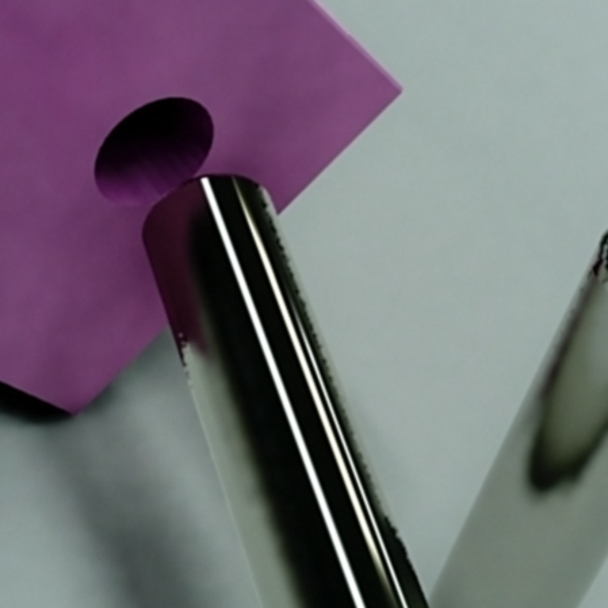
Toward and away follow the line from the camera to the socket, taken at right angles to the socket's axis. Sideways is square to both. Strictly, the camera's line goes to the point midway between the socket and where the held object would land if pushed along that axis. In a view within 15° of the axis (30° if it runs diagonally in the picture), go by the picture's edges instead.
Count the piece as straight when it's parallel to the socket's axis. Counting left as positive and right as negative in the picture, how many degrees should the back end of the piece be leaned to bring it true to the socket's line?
-14.4°
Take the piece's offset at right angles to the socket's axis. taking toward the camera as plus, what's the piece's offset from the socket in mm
+2 mm
